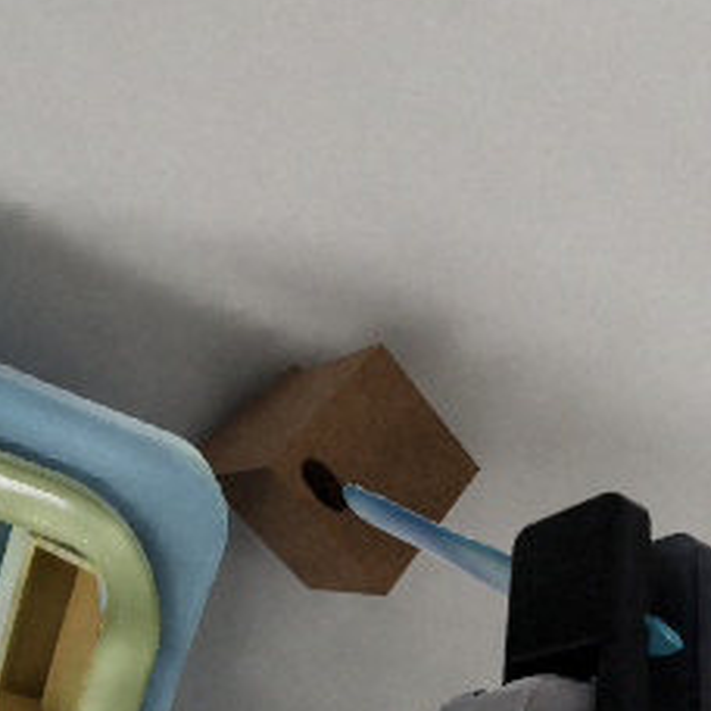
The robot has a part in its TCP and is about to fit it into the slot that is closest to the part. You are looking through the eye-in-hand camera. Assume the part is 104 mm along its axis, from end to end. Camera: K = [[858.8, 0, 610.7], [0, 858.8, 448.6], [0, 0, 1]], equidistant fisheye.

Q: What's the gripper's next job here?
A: Tilt the part's rear end 14° up in the image and 7° away from the camera, pivoting on its leading end. Move the part 3.6 mm up in the image and 5.3 mm away from the camera. Then slide it straight in.
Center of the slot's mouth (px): [324, 485]
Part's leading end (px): [349, 498]
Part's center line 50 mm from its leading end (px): [465, 554]
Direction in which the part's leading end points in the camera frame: [-0.66, -0.15, 0.74]
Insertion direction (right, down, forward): [-0.74, 0.09, 0.67]
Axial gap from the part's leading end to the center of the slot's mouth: 20.6 mm
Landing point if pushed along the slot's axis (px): [307, 501]
